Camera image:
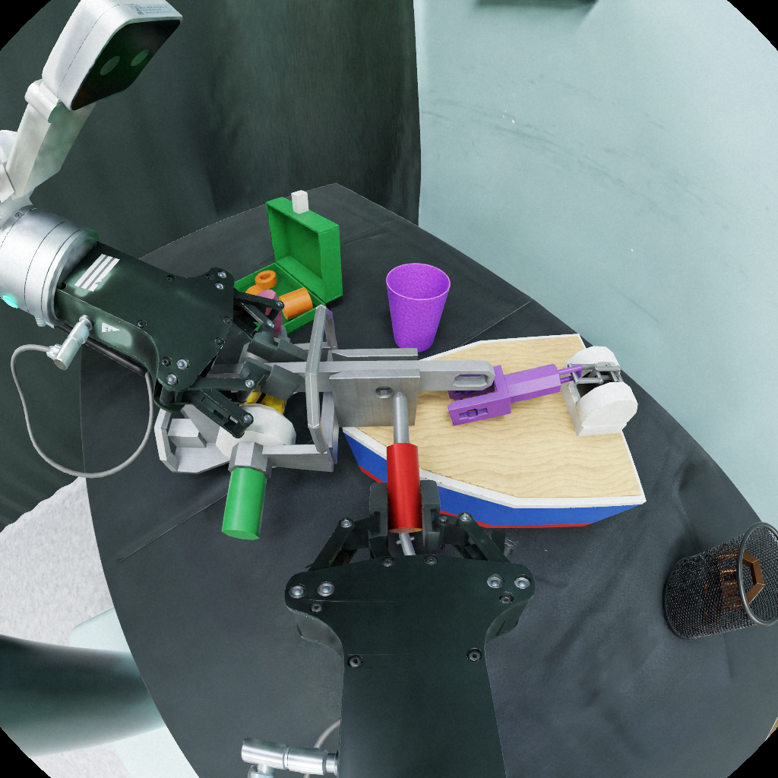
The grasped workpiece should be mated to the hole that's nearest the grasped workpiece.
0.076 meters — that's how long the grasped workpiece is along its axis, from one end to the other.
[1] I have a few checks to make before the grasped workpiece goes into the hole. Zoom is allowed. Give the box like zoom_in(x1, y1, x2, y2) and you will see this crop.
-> zoom_in(340, 350, 440, 450)
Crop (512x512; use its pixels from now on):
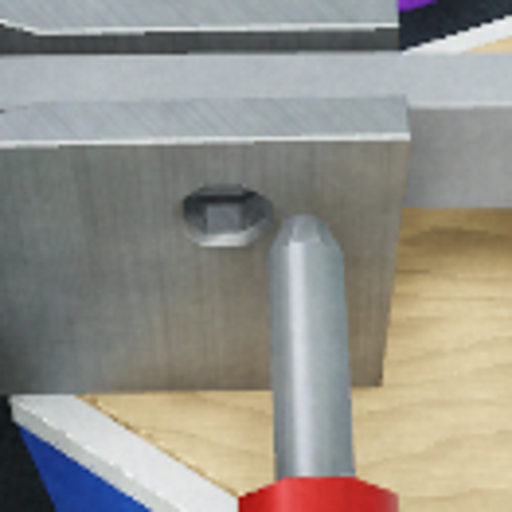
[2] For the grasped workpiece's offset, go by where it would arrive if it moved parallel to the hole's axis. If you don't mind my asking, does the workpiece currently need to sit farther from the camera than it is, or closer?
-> farther
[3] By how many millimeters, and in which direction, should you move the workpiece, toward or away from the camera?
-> 2.4 mm away from the camera
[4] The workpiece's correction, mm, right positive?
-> -8.6 mm
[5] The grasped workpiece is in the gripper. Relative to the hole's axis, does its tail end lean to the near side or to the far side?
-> Far side
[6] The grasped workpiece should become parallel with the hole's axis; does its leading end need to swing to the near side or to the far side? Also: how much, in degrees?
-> Far side, 6°
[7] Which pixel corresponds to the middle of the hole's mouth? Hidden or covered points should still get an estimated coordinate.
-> [224, 215]
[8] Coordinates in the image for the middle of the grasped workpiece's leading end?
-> [302, 221]
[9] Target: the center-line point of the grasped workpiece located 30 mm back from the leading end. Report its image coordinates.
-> [314, 476]
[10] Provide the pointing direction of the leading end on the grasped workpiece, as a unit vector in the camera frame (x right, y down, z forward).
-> [-0.03, -0.85, 0.52]
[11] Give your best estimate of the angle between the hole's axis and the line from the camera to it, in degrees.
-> 53°
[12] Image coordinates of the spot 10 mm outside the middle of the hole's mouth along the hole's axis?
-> [225, 289]
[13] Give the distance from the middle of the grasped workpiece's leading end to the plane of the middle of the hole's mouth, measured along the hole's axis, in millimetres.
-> 3.0 mm
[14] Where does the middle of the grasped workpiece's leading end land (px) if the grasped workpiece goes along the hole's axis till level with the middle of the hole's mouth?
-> [301, 199]
